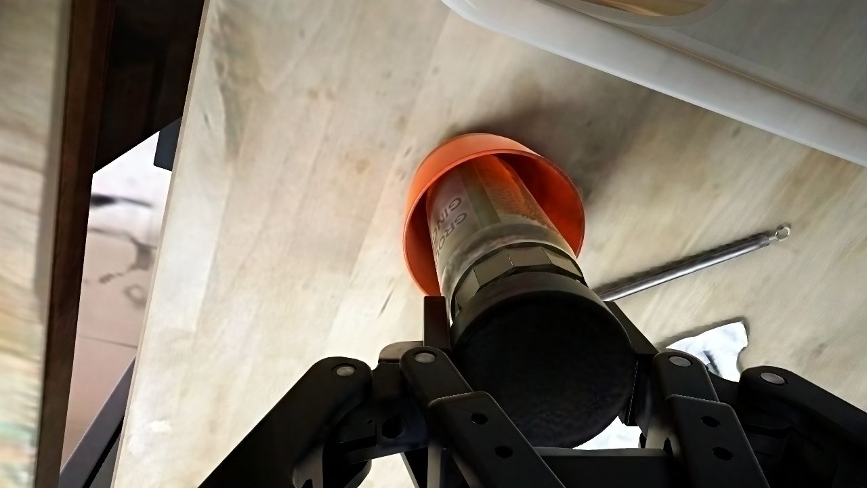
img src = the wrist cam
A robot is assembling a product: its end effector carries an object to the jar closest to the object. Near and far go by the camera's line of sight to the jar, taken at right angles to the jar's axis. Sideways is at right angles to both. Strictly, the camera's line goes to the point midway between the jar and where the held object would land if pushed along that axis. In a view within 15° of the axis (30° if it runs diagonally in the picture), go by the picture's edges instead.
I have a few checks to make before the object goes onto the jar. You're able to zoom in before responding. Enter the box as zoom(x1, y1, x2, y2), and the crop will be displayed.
zoom(360, 190, 610, 440)
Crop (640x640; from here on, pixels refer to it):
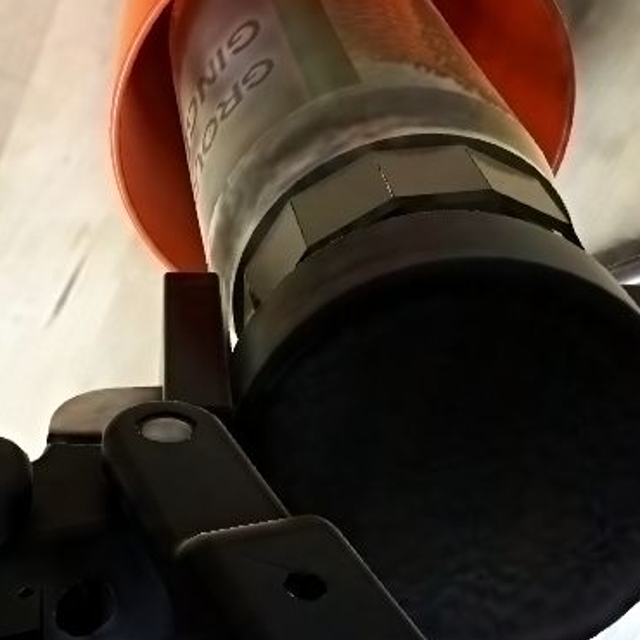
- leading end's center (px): (436, 412)
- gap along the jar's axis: 10.6 mm
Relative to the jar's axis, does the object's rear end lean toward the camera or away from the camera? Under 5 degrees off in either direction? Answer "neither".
toward
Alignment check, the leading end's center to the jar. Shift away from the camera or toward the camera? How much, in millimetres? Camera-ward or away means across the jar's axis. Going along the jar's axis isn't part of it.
0.0 mm
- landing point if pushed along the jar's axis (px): (411, 355)
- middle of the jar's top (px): (432, 346)
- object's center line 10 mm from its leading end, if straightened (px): (463, 472)
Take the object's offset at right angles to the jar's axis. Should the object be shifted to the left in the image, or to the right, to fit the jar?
It should be shifted to the right.
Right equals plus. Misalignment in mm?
-2.7 mm
